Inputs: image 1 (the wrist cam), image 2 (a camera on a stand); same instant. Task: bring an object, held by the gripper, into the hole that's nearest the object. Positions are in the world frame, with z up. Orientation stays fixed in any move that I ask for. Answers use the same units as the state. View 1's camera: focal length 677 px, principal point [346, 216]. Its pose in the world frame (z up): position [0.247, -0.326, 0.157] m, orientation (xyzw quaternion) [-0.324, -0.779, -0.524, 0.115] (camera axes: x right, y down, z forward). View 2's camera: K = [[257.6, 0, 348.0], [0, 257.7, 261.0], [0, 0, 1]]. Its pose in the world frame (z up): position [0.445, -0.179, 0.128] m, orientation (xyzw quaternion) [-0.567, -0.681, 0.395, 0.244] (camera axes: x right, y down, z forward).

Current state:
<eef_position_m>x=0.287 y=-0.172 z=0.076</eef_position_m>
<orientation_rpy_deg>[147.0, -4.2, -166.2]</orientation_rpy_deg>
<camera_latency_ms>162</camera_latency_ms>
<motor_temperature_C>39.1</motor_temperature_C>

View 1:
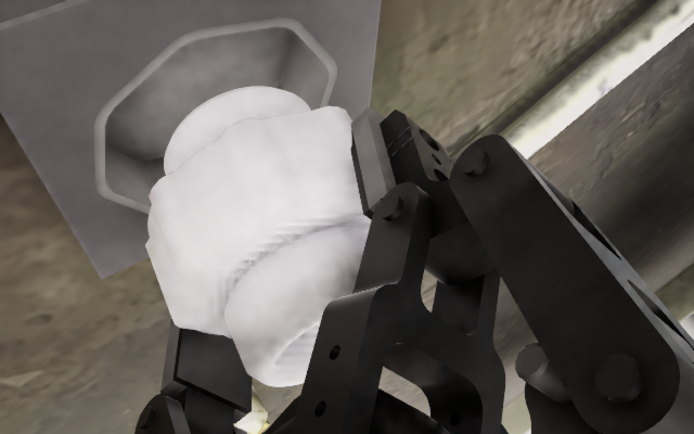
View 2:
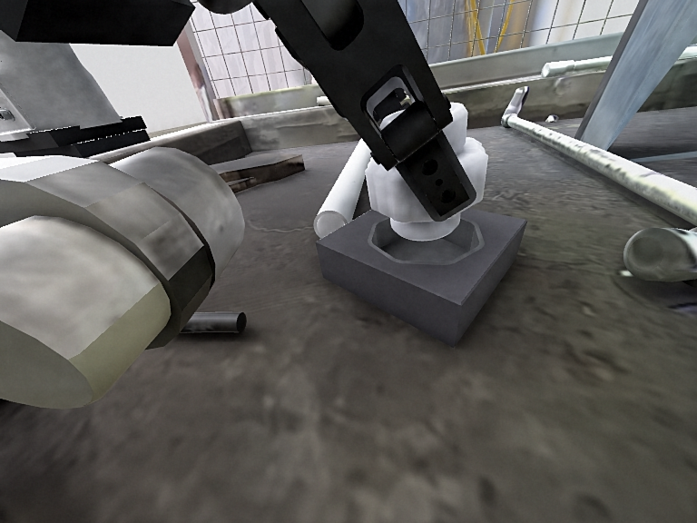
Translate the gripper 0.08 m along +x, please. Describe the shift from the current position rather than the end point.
x=0.080 y=0.000 z=0.000
